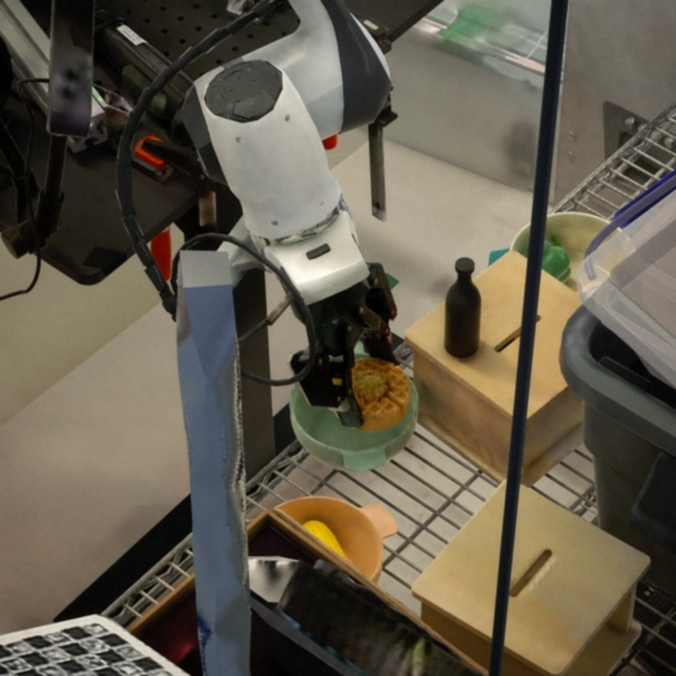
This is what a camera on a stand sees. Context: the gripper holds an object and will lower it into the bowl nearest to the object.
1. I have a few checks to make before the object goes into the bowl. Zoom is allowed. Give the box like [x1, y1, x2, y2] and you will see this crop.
[230, 290, 530, 590]
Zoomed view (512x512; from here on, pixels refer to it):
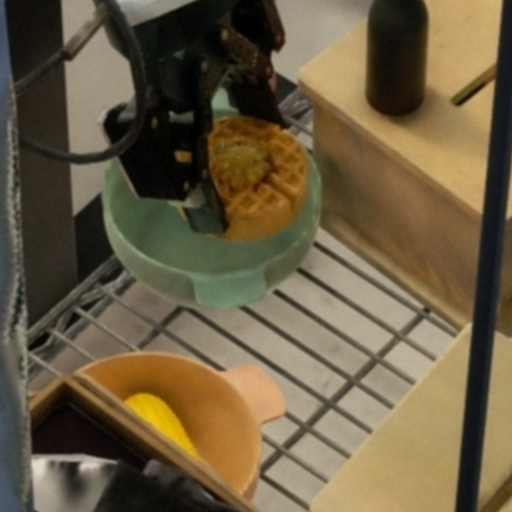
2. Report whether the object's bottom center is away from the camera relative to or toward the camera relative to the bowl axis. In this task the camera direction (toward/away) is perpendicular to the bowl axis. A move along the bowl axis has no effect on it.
Toward
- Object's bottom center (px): x=240, y=191
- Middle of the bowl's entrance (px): x=211, y=190
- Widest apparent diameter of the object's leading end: 132 px
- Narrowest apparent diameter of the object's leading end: 102 px
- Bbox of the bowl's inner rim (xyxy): [106, 110, 316, 272]
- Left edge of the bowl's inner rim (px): x=104, y=190
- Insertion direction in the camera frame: [0.00, 0.66, 0.75]
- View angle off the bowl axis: 40.1°
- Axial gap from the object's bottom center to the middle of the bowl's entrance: 1.9 mm
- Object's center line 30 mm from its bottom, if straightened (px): x=240, y=155
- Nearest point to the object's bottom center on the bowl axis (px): x=211, y=188
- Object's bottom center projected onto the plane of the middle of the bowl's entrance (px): x=240, y=193
